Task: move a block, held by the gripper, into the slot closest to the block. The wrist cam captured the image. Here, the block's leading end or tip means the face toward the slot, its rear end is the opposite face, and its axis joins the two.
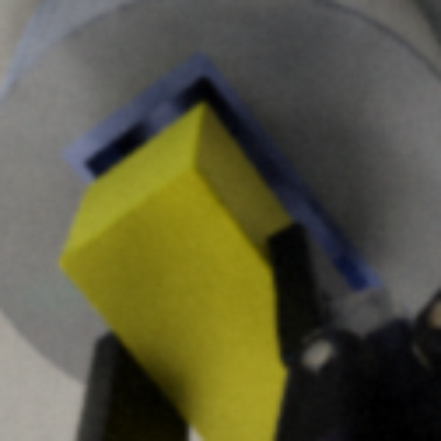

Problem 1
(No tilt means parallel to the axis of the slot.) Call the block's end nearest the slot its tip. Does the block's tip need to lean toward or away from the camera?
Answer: It needs to lean toward the camera.

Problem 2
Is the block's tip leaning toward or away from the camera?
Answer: It's leaning away from the camera.
